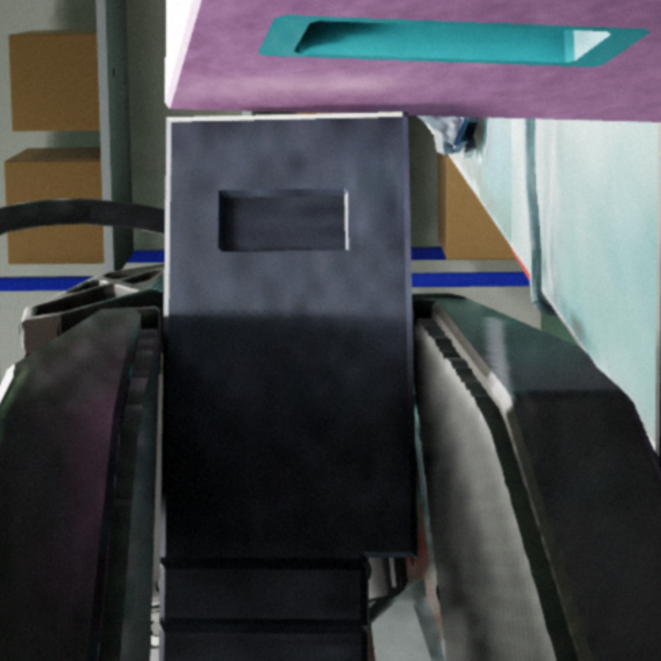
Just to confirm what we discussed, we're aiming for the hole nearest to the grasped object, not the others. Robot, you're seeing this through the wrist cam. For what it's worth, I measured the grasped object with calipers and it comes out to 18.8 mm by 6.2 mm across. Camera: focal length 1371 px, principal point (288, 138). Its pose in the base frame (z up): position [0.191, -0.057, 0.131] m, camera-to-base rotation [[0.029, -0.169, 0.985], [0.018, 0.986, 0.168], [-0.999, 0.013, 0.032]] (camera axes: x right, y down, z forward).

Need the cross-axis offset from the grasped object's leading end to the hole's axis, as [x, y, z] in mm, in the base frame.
[-13.5, -5.3, -11.6]

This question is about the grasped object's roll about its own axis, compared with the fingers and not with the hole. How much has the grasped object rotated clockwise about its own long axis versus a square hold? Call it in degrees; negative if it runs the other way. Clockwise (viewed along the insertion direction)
-8

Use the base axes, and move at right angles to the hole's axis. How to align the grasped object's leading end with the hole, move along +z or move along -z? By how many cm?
-z, 1.16 cm

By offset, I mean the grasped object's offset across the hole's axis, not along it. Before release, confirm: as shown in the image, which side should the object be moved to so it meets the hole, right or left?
Right

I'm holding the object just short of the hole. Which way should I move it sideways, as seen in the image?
Right.

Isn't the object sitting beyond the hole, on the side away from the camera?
Yes

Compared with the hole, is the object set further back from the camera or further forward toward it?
Further back

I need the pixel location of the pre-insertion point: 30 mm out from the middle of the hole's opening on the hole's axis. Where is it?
(463, 489)

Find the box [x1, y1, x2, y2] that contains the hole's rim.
[292, 20, 614, 62]

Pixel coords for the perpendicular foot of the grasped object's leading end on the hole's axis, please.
(450, 74)

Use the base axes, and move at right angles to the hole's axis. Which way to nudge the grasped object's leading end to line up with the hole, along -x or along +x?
-x

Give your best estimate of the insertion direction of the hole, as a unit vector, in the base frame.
[0.37, -0.93, 0.00]

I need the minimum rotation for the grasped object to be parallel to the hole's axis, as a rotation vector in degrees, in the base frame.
[0, 0, 0]

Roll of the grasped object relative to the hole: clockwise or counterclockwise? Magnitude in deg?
counterclockwise, 13 degrees

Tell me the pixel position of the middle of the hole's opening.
(449, 42)

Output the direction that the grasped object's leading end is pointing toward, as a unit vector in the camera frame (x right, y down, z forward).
[0.00, -0.98, 0.20]

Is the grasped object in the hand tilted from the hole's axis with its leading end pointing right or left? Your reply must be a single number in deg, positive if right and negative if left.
0

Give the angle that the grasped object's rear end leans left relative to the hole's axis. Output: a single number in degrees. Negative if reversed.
0

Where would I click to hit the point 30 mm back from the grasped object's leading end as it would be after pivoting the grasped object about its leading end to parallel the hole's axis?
(291, 512)

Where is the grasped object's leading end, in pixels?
(289, 122)

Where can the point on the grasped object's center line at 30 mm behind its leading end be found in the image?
(290, 512)

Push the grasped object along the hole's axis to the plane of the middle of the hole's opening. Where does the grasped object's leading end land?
(289, 94)

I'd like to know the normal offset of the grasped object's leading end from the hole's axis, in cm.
1.85 cm
